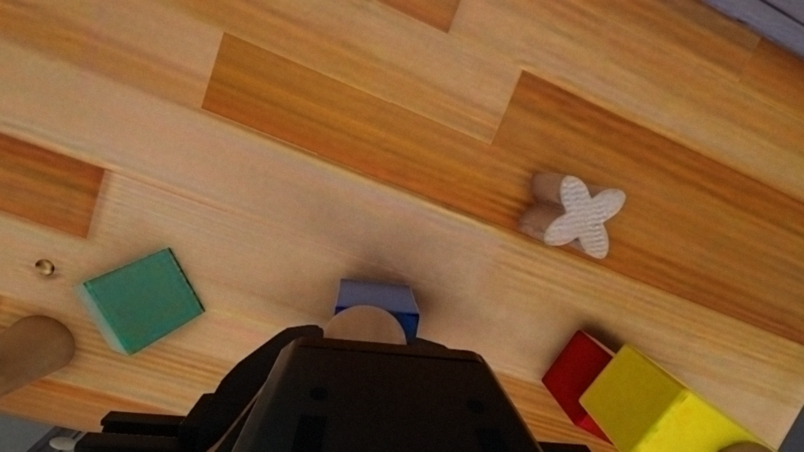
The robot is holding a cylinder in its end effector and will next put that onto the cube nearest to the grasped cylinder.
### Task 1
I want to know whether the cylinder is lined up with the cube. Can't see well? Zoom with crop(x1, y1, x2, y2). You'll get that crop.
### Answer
crop(290, 240, 490, 440)
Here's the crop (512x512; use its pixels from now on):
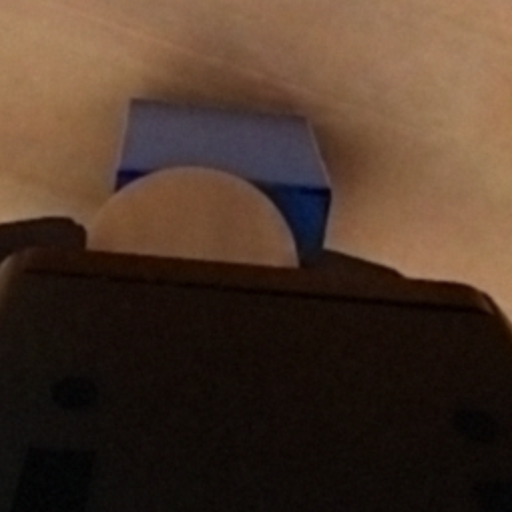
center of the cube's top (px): (211, 283)
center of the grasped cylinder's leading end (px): (188, 267)
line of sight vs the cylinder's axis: 28 degrees
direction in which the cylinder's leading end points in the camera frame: [-0.08, -0.18, 0.98]
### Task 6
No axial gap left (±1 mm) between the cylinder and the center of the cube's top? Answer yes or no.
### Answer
yes
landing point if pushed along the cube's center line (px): (188, 265)
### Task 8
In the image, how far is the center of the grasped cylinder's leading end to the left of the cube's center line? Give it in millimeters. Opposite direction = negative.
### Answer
3
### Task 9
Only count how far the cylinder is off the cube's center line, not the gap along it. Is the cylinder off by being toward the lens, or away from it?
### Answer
Toward the lens, 3 mm.
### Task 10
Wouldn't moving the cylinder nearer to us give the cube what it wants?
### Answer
No
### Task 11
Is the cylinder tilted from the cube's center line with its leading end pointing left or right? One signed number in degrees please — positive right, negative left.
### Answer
1
